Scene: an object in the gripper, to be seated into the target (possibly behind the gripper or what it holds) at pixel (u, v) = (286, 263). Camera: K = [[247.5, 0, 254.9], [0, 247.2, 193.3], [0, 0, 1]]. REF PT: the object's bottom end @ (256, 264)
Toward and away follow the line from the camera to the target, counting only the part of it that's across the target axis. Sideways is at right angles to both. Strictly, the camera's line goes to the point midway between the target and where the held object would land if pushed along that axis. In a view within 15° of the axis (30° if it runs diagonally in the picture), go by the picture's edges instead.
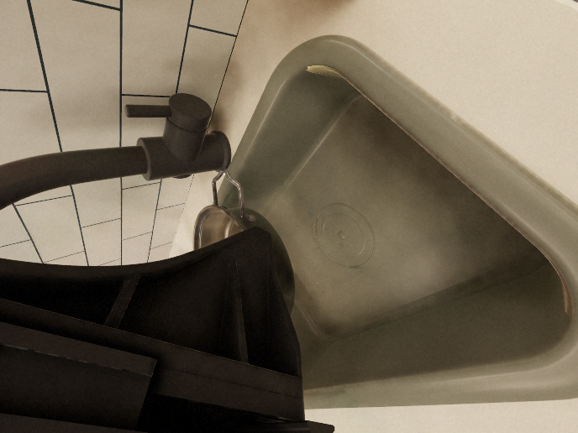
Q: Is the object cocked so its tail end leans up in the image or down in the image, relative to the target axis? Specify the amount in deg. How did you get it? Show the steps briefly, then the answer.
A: Leading end at (256, 264)
10 mm back along its center line: (245, 268)
If it were straight, that would be at (245, 269)
The difference has a component of 0.9 px up in the image
At about 1.39 px/mm, that's 0.9 / 1.39 = 0.6 mm
Its tail end leans asin(0.6 / 10) = 3° that way, so its leading end points down in the image
So: Up, 3°

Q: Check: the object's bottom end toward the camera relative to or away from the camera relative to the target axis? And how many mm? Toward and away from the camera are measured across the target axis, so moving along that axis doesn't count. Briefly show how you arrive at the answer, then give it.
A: Leading end at (256, 264), target at (286, 263)
Gap along the axis ≈ 6.9 mm
Pushed straight in, it lands at (263, 260)
Its miss has a component of 20.1 px away from the camera
Scale that way ≈ 0.79 px/mm
Offset = 20.1 / 0.79 = 25.4 mm
So: Away, 25.4 mm
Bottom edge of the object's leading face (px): (278, 321)
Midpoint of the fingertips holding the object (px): (257, 233)
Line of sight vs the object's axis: 58°
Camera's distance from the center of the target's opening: 18.0 cm
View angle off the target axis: 52°
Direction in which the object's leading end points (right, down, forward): [0.80, -0.14, 0.58]
